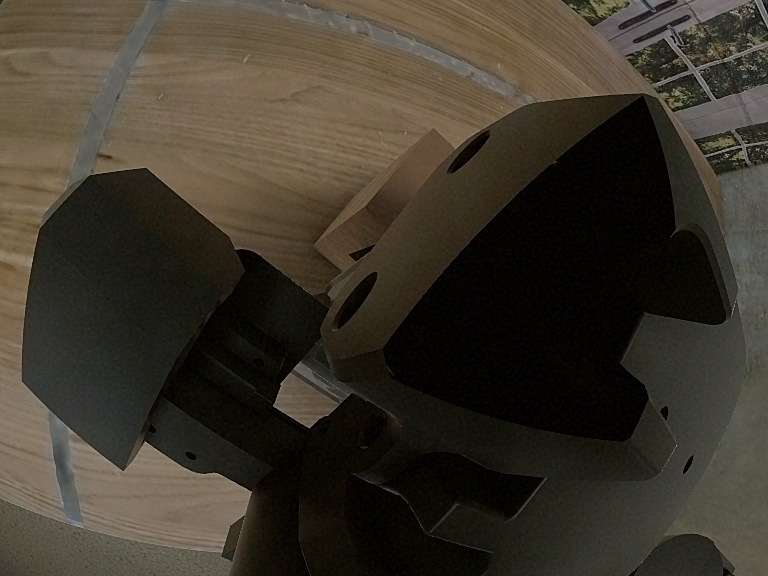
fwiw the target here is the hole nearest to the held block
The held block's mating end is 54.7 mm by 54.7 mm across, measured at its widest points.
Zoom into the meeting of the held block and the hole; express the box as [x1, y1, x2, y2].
[270, 230, 490, 450]
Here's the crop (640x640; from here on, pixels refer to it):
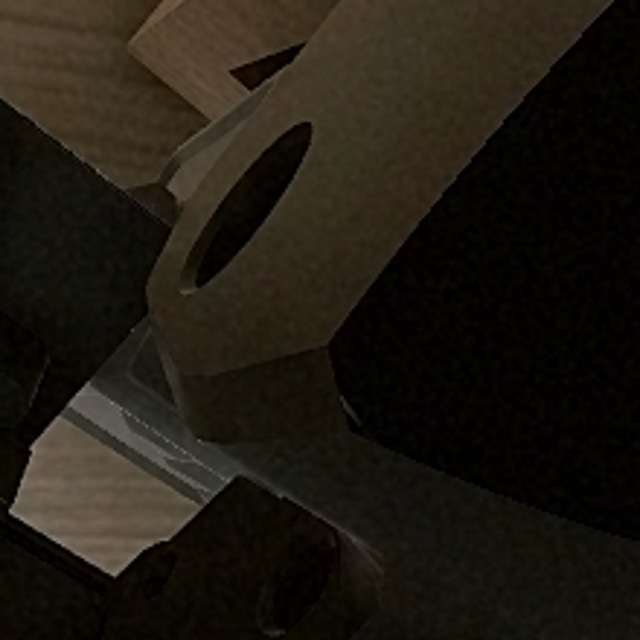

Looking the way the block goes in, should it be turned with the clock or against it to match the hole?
With it

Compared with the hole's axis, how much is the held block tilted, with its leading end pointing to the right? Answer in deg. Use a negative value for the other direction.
-5

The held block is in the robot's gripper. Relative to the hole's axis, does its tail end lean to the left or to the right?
Right

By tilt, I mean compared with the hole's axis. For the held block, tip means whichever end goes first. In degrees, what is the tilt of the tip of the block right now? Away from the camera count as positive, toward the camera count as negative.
+13°

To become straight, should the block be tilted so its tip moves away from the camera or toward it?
It should be tilted so its tip moves toward the camera.

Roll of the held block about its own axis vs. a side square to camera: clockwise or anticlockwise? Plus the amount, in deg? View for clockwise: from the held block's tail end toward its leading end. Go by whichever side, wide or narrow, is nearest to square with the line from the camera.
Clockwise, 18°
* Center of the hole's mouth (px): (387,158)
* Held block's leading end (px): (354,202)
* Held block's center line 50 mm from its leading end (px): (207,453)
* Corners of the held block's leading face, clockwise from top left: (178,145), (298,53), (563,271), (393,307)
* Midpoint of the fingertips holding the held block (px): (282,317)
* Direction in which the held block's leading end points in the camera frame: [0.47, -0.77, 0.44]
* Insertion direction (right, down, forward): [0.58, -0.79, 0.21]
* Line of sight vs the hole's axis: 75°
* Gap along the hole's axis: 10 mm
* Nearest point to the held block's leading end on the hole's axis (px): (354,204)
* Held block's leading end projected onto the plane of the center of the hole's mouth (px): (386,157)
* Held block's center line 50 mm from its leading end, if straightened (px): (181,439)
